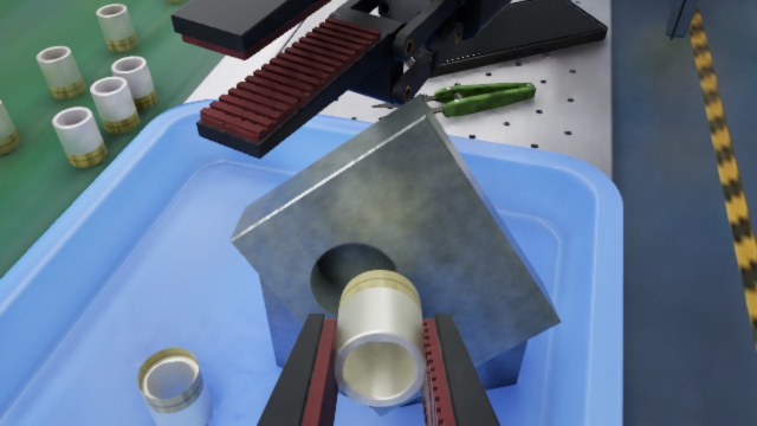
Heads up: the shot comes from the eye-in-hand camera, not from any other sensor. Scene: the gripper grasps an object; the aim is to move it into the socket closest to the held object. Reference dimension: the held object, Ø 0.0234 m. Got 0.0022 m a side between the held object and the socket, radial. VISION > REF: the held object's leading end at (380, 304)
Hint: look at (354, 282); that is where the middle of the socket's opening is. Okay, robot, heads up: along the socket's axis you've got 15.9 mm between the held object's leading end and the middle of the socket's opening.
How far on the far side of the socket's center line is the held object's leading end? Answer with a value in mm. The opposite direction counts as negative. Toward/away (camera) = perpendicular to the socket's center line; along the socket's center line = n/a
-2.3
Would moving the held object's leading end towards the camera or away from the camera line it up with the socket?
away
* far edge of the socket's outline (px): (353, 320)
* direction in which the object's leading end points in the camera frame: [0.01, -0.41, 0.91]
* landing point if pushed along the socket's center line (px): (380, 277)
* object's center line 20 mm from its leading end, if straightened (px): (380, 345)
